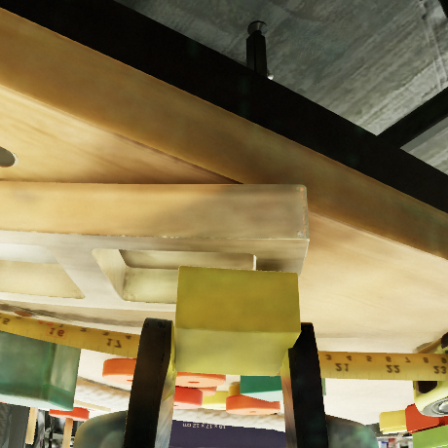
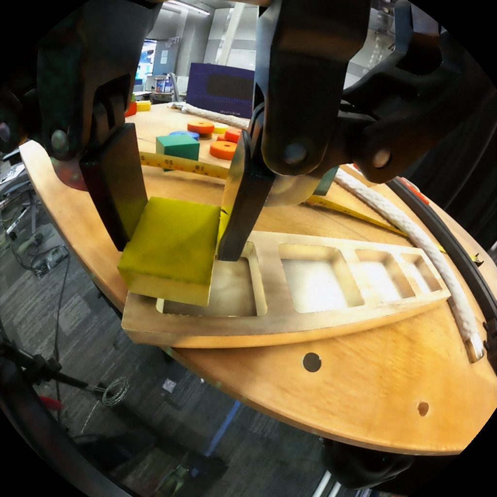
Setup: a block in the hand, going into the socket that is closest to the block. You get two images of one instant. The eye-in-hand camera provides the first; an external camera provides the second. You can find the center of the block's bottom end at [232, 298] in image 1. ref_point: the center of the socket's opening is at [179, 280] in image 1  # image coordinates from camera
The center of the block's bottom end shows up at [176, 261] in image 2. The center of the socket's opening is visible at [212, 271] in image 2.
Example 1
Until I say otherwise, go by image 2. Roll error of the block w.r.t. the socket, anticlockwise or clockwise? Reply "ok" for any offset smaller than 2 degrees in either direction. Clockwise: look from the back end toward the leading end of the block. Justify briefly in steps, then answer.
Across its leading end, its midline runs from [142, 255] to [213, 266]
Matched to the socket, that would run from [141, 258] to [213, 263]
So it's rolled about 7° clockwise
Answer: Clockwise

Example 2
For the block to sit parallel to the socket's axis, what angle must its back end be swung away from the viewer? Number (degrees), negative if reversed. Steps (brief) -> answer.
Leading end at [176, 261]
10 mm back along its center line: [174, 244]
If it were straight, that would be at [175, 241]
The difference has a component of 2.5 px toward the viewer
At about 2.12 px/mm, that's 2.5 / 2.12 = 1.2 mm
Its back end leans asin(1.2 / 10) = 7° that way, so its leading end points away from the viewer
Answer: 7

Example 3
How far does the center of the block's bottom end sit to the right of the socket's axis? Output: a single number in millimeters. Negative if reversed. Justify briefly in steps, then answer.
Leading end at [176, 261], socket at [212, 271]
Gap along the axis ≈ 4.6 mm
Pushed straight in, it lands at [177, 268]
Its miss has a component of 34.9 px to the left
Scale that way ≈ 2.53 px/mm
Offset = 34.9 / 2.53 = 13.8 mm
Answer: -13.8

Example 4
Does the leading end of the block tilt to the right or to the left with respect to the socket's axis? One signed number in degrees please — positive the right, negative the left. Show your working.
Leading end at [176, 261]
10 mm back along its center line: [174, 244]
If it were straight, that would be at [175, 241]
The difference has a component of 0.3 px to the left
At about 2.9 px/mm, that's 0.3 / 2.9 = 0.1 mm
Its back end leans asin(0.1 / 10) = 1° that way, so its leading end points to the right
Answer: 1

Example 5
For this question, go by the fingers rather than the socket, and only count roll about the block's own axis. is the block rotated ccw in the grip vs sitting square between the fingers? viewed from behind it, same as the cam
no

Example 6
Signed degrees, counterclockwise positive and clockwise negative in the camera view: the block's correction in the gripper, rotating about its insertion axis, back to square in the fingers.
6°
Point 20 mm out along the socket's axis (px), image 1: [175, 353]
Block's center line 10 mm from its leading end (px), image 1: [231, 333]
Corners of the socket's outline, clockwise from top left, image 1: [89, 246], [256, 250], [253, 304], [122, 301]
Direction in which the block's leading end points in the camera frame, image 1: [0.01, -0.70, 0.71]
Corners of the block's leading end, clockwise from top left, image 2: [155, 224], [218, 234], [207, 307], [129, 292]
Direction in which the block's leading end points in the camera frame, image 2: [-0.22, 0.60, 0.77]
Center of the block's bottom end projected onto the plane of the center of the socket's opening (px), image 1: [232, 282]
